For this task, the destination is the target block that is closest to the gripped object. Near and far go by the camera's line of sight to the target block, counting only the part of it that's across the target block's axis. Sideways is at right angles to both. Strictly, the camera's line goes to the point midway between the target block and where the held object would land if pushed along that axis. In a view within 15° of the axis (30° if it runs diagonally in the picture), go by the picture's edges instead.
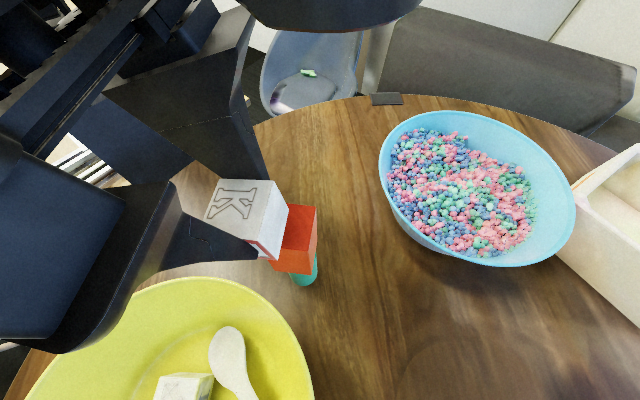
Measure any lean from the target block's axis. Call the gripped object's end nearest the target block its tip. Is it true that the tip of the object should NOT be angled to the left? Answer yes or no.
no

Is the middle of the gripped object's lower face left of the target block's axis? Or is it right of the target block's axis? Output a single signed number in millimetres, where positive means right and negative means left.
-16

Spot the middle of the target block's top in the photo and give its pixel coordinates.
(287, 224)

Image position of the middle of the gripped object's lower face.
(259, 231)

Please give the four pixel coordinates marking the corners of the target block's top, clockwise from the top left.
(269, 199), (316, 205), (308, 252), (256, 245)

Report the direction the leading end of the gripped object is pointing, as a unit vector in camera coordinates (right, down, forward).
[0.12, 0.49, 0.86]

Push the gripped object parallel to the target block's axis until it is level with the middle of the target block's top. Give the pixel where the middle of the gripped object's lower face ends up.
(261, 234)

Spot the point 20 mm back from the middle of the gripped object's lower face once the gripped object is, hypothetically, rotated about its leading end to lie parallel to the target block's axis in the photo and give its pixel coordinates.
(250, 215)
